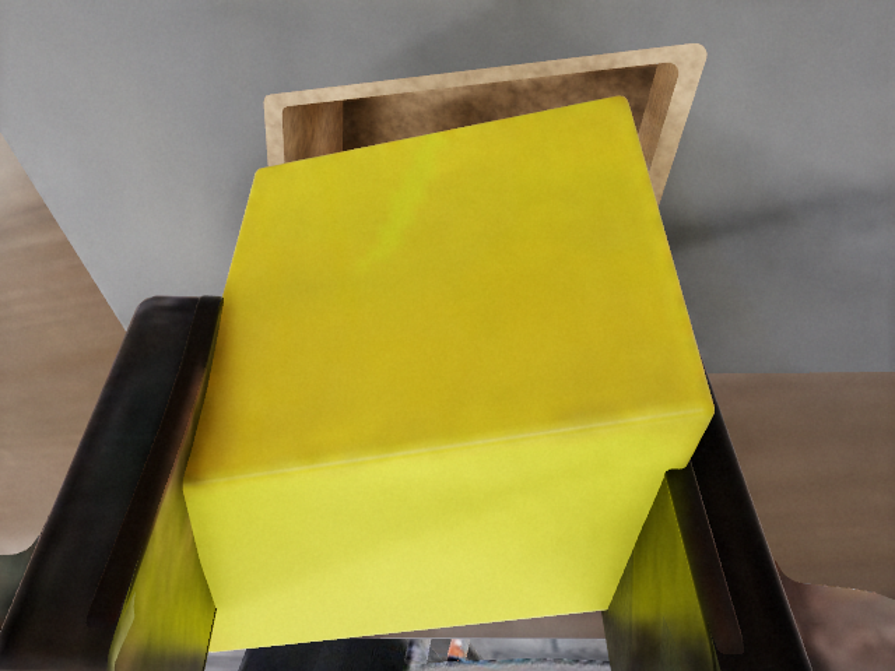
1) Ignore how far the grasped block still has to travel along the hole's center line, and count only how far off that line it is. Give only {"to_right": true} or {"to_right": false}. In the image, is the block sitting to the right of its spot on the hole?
{"to_right": false}

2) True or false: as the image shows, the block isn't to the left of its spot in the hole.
False

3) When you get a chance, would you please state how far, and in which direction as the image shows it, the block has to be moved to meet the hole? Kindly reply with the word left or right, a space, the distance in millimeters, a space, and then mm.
right 2 mm

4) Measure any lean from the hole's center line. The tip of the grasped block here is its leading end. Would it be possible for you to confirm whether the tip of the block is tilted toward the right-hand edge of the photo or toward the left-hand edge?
It is tilted toward the left-hand edge.

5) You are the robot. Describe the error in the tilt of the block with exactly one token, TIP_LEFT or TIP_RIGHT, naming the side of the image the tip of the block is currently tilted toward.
TIP_LEFT

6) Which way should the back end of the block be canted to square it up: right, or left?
It should be canted left.

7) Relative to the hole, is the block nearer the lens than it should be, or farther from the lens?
Nearer

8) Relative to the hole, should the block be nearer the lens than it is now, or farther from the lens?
Farther
